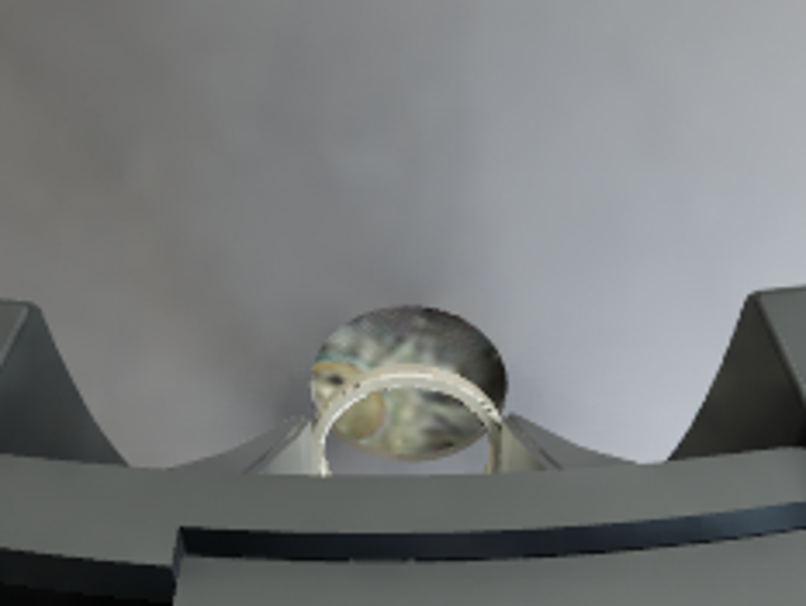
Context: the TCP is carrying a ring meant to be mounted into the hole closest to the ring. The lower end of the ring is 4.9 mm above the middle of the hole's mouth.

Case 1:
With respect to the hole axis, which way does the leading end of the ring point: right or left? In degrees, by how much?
Left, 2°

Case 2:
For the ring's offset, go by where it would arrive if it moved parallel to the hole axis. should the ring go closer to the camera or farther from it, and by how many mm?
closer to the camera, 8.0 mm

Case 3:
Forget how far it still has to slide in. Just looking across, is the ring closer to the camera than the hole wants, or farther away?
farther away

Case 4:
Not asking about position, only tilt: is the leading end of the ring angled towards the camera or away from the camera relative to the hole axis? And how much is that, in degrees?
Away, 5°

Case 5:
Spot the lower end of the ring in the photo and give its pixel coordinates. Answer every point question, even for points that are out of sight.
[406, 446]

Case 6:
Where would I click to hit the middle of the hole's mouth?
[408, 388]

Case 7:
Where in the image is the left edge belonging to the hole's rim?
[309, 382]

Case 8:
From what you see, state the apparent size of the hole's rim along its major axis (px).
197 px

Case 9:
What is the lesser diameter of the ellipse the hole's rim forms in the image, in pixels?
156 px

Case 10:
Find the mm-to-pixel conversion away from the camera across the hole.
5.1

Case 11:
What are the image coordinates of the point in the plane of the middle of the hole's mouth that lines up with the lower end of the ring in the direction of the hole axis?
[407, 428]

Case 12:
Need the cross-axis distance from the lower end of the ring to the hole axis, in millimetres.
8.0 mm
